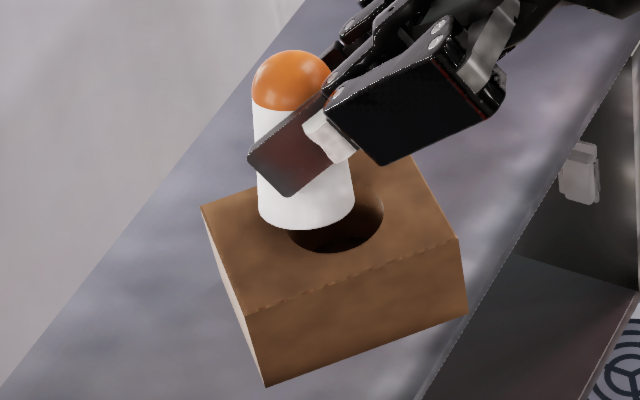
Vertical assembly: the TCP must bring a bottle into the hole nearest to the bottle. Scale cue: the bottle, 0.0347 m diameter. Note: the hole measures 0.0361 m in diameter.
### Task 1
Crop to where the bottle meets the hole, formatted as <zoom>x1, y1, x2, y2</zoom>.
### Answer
<zoom>140, 0, 500, 360</zoom>
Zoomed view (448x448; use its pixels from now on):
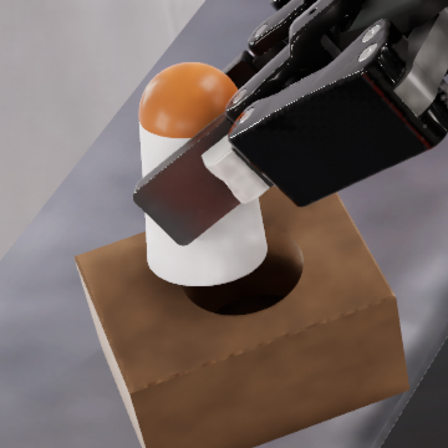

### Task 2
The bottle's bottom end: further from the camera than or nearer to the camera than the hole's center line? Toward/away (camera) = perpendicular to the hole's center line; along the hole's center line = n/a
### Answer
further

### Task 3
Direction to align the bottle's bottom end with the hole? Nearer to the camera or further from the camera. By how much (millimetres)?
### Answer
nearer, 3.5 mm

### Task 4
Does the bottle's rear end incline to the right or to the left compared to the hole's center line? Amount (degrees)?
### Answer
right, 6°

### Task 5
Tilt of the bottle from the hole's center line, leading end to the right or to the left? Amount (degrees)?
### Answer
left, 6°

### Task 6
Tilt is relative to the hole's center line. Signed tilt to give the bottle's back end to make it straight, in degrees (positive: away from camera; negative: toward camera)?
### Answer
-15°

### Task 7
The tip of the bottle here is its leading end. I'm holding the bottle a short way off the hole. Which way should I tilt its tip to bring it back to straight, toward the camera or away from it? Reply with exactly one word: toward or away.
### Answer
away

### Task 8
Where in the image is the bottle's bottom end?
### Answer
(207, 255)

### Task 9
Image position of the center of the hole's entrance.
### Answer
(241, 268)

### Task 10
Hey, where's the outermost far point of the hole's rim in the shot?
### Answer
(231, 226)

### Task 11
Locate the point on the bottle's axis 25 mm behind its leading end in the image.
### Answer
(198, 180)

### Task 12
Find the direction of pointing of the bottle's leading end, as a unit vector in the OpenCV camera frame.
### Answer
[0.09, 0.86, 0.51]

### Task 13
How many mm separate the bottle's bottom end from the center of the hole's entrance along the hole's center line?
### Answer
4.9 mm

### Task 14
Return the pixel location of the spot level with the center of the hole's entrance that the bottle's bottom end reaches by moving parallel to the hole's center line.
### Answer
(210, 267)

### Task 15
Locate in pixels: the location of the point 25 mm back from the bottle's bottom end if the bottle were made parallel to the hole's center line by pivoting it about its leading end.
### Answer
(193, 194)
